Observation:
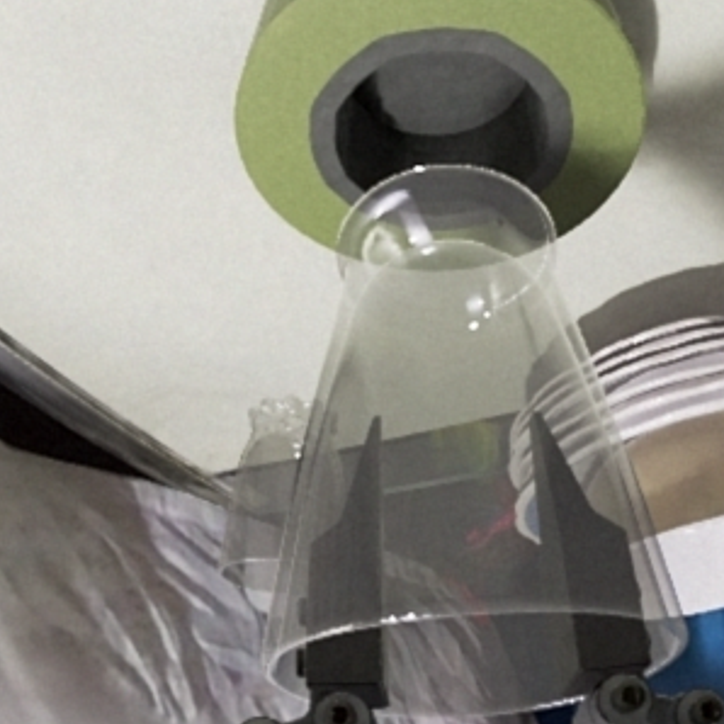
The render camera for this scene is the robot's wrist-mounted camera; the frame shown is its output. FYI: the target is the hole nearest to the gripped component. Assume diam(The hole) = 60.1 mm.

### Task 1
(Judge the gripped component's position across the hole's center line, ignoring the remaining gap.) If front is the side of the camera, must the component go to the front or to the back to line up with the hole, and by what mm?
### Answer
To the front, 11.5 mm.
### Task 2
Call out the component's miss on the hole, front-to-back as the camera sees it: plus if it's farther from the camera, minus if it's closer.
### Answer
+11.5 mm
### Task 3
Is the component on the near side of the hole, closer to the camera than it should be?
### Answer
No
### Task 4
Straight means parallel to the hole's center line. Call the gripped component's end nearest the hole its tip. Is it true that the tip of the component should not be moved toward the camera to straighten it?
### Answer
No
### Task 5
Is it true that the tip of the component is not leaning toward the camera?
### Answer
Yes
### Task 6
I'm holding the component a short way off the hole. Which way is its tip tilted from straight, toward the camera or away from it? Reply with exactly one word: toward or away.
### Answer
away
